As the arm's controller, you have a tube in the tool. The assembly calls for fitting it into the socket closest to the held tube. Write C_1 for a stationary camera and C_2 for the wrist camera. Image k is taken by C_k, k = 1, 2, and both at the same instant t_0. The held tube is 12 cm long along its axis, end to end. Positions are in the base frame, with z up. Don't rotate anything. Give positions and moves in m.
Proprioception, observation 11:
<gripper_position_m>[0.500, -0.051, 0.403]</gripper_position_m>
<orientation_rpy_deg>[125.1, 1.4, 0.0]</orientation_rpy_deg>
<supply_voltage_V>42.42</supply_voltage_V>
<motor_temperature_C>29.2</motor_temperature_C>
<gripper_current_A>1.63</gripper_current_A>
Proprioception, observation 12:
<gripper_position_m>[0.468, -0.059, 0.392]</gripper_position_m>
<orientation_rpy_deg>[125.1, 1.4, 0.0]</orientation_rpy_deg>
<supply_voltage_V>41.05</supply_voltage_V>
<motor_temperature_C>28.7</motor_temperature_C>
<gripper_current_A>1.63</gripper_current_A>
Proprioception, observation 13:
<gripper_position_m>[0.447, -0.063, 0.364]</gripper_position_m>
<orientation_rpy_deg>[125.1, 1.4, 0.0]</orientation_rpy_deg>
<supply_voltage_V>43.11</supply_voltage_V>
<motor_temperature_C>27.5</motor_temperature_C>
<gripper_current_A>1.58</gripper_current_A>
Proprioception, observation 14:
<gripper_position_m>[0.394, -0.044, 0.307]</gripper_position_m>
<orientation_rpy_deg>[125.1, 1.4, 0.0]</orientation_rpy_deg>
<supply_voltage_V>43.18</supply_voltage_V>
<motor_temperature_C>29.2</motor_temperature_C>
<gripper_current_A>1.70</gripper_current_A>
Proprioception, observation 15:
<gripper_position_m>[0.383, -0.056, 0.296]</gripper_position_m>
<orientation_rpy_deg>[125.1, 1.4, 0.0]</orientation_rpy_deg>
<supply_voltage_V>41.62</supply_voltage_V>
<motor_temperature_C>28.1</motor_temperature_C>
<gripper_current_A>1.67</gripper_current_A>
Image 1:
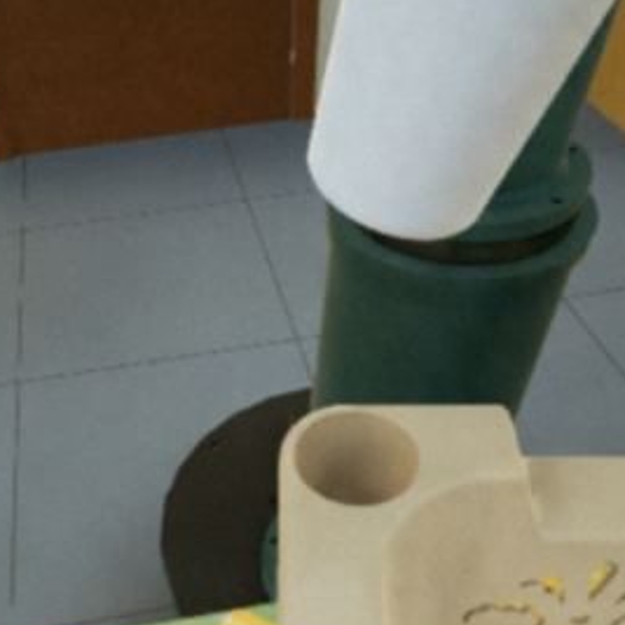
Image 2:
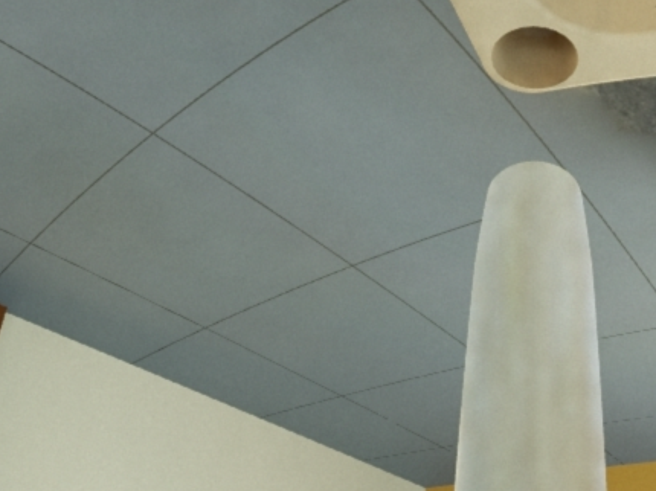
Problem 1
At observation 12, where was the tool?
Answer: [0.468, -0.059, 0.392]
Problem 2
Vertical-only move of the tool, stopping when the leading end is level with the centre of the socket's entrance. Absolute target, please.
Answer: [0.383, -0.056, 0.260]
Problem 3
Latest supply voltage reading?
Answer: 41.62 V
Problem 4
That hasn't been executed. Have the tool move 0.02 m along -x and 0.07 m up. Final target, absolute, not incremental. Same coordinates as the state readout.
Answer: [0.363, -0.056, 0.366]
